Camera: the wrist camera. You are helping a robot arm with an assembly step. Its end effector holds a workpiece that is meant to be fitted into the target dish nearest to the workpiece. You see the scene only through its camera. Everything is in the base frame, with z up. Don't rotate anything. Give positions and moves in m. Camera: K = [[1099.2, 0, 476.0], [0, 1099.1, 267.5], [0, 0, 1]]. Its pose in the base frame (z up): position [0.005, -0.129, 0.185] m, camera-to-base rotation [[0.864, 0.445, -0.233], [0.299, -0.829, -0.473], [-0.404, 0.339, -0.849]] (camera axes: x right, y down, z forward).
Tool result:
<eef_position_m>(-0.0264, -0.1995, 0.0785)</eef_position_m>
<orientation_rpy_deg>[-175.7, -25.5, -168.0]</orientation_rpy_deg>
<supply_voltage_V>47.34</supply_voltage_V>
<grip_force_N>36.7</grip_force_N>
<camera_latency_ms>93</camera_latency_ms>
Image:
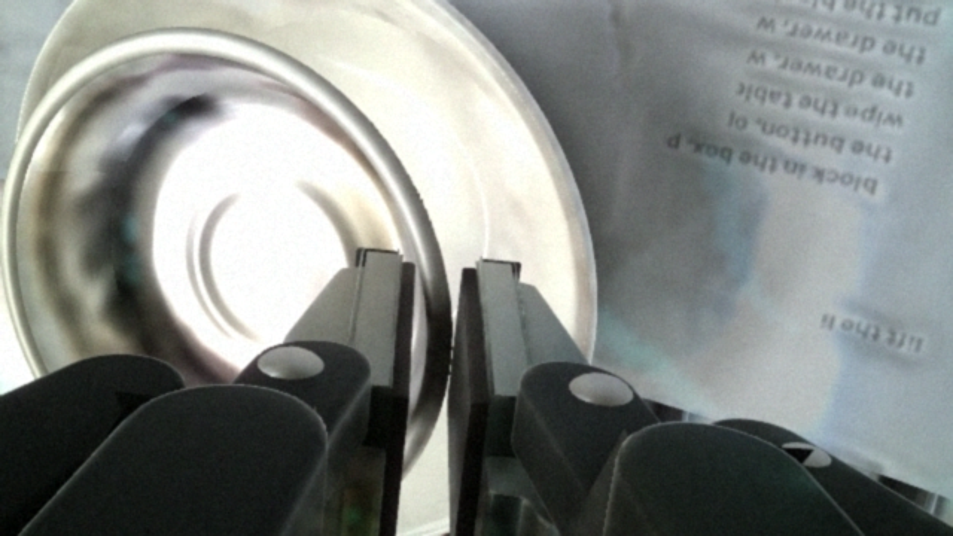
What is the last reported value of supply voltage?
47.34 V

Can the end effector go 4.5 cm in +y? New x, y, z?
(-0.0264, -0.1545, 0.0785)
